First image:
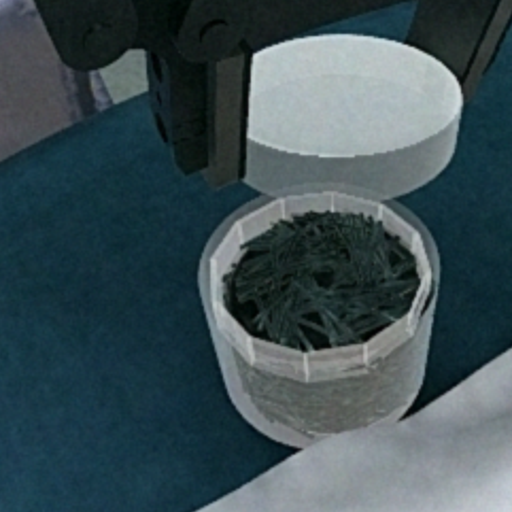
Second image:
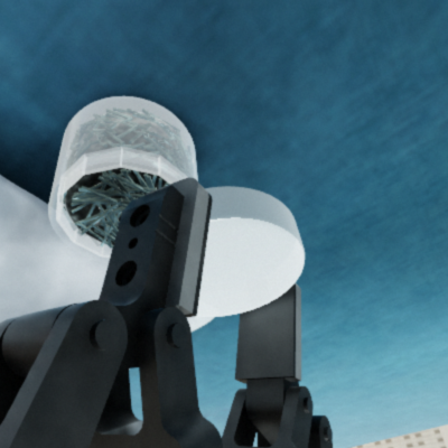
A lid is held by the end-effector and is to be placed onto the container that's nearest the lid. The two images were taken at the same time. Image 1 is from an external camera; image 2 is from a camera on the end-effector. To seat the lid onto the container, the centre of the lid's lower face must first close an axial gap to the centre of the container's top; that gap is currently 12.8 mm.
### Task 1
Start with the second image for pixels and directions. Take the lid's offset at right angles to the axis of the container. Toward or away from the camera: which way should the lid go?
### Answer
Toward the camera

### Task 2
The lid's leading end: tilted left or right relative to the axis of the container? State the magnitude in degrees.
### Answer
left, 1°

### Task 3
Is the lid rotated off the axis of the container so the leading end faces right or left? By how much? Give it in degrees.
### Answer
left, 1°
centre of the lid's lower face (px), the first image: (338,130)
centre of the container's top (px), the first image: (318,265)
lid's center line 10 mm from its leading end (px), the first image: (340,93)
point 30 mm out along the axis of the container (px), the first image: (316,150)
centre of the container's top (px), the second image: (127,219)
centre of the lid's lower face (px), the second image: (218,246)
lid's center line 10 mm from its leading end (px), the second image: (221,270)
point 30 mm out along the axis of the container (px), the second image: (123,291)
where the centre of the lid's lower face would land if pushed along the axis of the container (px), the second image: (214,219)
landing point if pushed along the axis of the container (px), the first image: (337,173)
